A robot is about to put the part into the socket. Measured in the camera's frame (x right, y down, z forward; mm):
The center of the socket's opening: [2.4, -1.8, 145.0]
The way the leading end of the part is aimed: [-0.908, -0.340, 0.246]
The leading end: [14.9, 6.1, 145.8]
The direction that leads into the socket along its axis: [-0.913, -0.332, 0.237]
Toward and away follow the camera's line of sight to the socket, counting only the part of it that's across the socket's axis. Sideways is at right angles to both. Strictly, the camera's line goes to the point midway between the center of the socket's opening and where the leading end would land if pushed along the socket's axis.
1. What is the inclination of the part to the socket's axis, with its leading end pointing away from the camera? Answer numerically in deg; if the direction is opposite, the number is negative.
1
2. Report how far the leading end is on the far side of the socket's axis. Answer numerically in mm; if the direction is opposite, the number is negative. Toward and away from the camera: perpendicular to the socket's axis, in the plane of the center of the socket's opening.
4.2
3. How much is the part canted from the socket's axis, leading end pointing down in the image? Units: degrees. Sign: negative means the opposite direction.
-1
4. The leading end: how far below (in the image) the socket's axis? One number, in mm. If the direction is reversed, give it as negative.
3.2
